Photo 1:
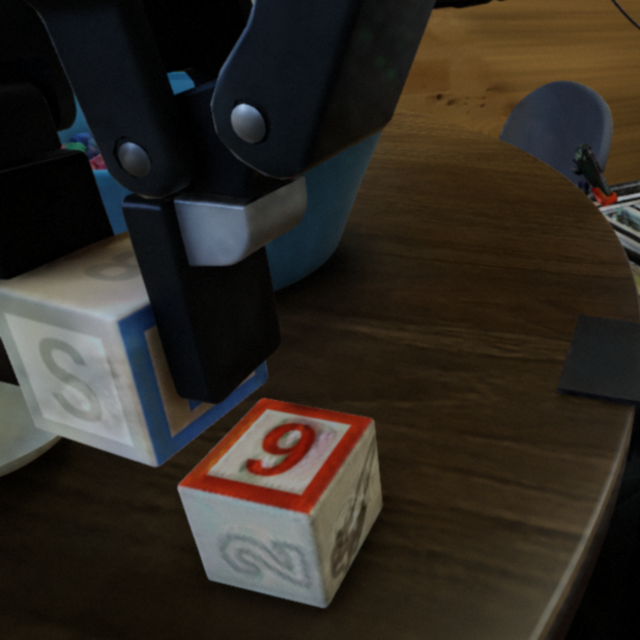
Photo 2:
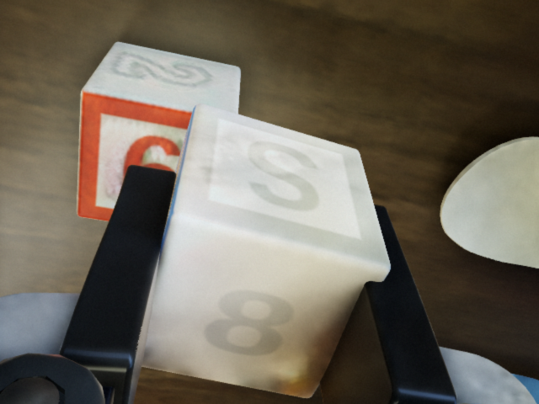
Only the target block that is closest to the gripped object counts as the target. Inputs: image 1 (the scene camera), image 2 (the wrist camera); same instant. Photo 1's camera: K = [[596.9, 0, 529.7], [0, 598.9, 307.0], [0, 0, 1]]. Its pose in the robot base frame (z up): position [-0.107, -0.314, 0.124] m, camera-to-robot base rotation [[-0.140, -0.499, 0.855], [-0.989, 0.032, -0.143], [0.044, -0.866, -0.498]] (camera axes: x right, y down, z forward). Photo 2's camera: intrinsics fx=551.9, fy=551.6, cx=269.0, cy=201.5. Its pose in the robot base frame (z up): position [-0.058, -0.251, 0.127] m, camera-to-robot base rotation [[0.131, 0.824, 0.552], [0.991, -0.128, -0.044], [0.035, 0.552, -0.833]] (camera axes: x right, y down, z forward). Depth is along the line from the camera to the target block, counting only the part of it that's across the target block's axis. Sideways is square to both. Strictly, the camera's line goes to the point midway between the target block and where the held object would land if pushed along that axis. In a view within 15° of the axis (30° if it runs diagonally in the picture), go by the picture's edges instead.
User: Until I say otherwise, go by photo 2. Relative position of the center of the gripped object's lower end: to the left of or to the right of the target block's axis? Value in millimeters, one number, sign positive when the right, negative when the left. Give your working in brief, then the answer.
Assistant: Leading end at (253, 193), target block at (152, 171)
Gap along the axis ≈ 14.3 mm
Pushed straight on, it lands at (252, 155)
Its miss has a component of 97.3 px to the right
Scale that way ≈ 5.04 px/mm
Offset = 97.3 / 5.04 = 19.3 mm
Answer: 19.3
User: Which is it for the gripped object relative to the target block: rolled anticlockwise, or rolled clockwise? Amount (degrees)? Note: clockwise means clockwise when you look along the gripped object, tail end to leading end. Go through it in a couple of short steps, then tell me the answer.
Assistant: Across its leading end, its midline runs from (174, 172) to (328, 214)
Matched to the target block, that would run from (172, 179) to (331, 207)
So it's rolled about 6° clockwise
Answer: clockwise, 6°
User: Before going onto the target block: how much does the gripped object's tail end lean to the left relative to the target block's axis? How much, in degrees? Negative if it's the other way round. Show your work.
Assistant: Leading end at (253, 193)
20 mm back along its center line: (253, 269)
If it were straight, that would be at (255, 267)
The difference has a component of 1.0 px to the left
At about 6.74 px/mm, that's 1.0 / 6.74 = 0.1 mm
Its tail end leans asin(0.1 / 20) = 0° that way
Answer: 0
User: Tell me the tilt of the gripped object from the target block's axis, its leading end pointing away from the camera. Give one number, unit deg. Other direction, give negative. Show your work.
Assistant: Leading end at (253, 193)
20 mm back along its center line: (253, 269)
If it were straight, that would be at (255, 267)
The difference has a component of 2.5 px further from the camera
At about 5.26 px/mm, that's 2.5 / 5.26 = 0.5 mm
Its tail end leans asin(0.5 / 20) = 1° that way, so its leading end points nearer to the camera
Answer: -1
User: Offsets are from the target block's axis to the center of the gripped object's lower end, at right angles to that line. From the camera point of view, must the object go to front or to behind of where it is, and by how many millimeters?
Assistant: To behind, 7.0 mm
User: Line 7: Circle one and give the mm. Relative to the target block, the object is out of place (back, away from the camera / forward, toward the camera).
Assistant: Forward, toward the camera, 7.0 mm
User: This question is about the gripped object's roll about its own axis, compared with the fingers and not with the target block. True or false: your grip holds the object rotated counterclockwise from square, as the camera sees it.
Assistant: False
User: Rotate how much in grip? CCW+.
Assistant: +6°
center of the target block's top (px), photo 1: (282, 448)
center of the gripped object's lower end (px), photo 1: (161, 403)
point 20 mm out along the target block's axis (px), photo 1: (266, 373)
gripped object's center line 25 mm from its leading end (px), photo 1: (127, 291)
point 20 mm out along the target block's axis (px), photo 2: (135, 230)
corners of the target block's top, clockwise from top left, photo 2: (79, 88), (239, 118), (213, 240), (74, 219)
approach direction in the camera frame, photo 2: [-0.03, -0.55, 0.83]
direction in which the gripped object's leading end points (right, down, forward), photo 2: [-0.02, -0.57, 0.82]
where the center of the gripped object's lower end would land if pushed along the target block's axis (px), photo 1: (179, 457)
